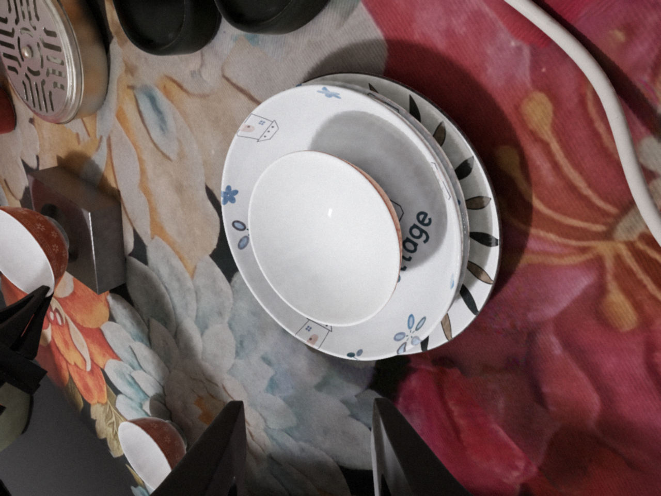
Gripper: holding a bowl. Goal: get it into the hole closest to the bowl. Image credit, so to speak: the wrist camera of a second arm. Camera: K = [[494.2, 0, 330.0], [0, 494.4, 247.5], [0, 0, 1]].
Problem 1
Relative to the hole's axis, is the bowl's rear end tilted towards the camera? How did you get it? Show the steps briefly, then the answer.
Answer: If it were straight, the bowl would be seen about 67° from end-on
It's seen about 63° from end-on
Its rear end leans 67 - 63 = 4° towards the camera, so its leading end points away from the camera
=> yes
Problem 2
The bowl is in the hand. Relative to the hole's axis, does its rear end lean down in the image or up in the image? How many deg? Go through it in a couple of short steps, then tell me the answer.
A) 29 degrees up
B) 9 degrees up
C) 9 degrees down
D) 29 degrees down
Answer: Leading end at (54, 233)
30 mm back along its center line: (30, 246)
If it were straight, that would be at (27, 242)
The difference has a component of 4.3 px down in the image
At about 0.93 px/mm, that's 4.3 / 0.93 = 4.6 mm
Its rear end leans asin(4.6 / 30) = 9° that way, so its leading end points up in the image
=> C
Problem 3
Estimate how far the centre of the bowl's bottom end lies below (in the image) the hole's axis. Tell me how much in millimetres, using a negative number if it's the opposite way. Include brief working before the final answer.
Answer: Leading end at (54, 233), hole at (59, 233)
Gap along the axis ≈ 6.4 mm
Pushed straight in, it lands at (59, 231)
Its miss has a component of 1.7 px up in the image
Scale that way ≈ 0.89 px/mm
Offset = 1.7 / 0.89 = 1.9 mm
=> -1.9
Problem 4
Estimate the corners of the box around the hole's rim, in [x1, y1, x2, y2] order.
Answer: [40, 203, 78, 263]
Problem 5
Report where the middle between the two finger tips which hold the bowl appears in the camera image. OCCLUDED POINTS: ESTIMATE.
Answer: (48, 287)
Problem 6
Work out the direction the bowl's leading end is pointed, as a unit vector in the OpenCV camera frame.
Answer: [0.44, -0.48, 0.76]
